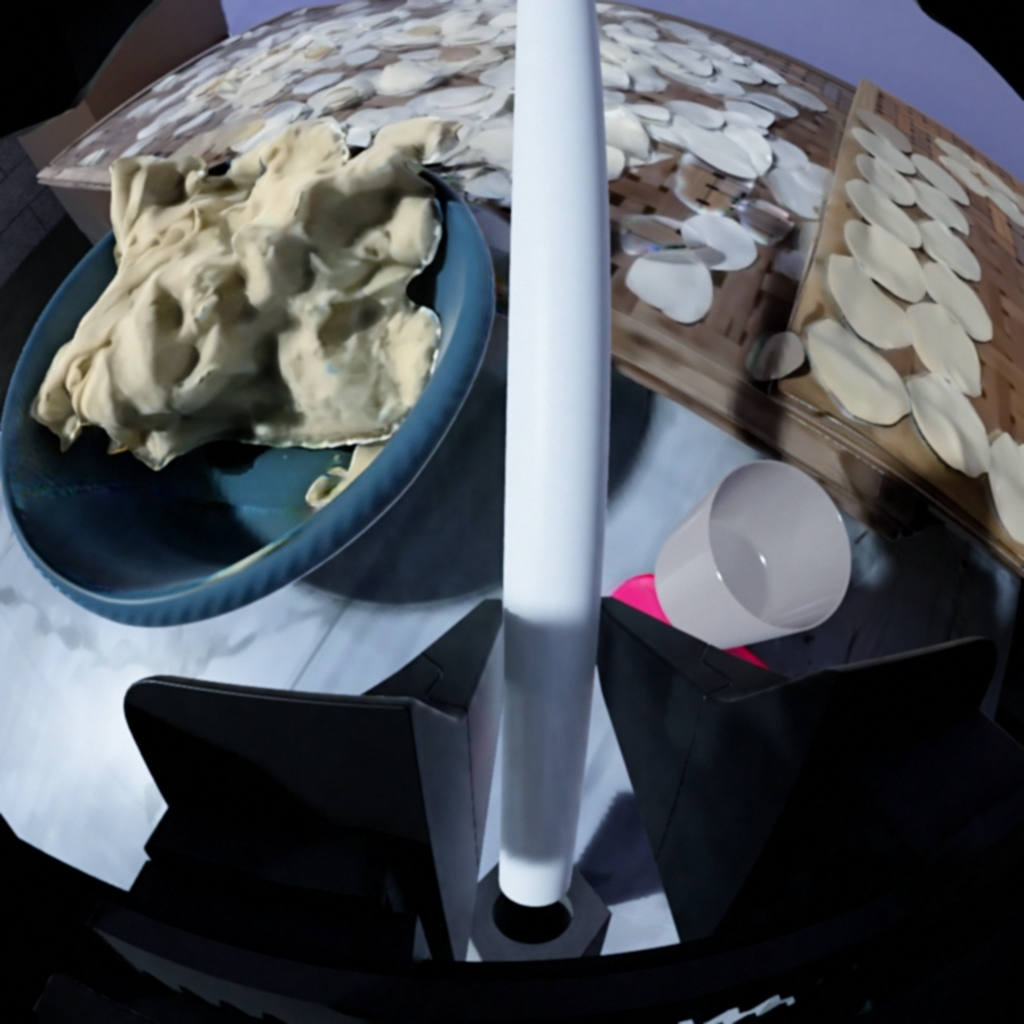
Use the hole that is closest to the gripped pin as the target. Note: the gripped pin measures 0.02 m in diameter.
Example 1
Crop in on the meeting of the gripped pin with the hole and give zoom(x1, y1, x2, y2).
zoom(340, 674, 690, 1024)
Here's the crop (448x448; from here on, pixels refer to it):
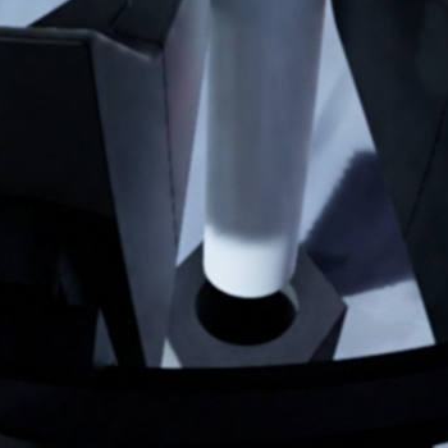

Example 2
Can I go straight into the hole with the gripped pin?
No. Swing the gripped pin's tail end 6° toward the camera, pivoting on its leading end. Move the gripped pin 6 mm toward the camera. Then push it straight in.

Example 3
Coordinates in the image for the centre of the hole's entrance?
(246, 304)

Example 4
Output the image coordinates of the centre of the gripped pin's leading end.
(249, 264)

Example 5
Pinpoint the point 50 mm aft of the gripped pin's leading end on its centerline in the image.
(261, 94)

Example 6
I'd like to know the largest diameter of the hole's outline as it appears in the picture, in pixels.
103 px

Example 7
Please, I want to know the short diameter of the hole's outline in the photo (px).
80 px

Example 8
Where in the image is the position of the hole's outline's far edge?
(248, 265)

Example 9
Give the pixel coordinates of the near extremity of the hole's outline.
(244, 345)

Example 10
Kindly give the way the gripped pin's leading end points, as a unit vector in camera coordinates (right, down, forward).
[-0.02, 0.99, 0.15]

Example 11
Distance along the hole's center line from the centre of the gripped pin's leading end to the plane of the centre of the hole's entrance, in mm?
9 mm

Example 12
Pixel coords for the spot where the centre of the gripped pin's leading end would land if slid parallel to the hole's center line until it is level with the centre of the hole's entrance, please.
(248, 284)

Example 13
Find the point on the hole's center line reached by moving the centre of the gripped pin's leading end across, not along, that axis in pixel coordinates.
(247, 285)
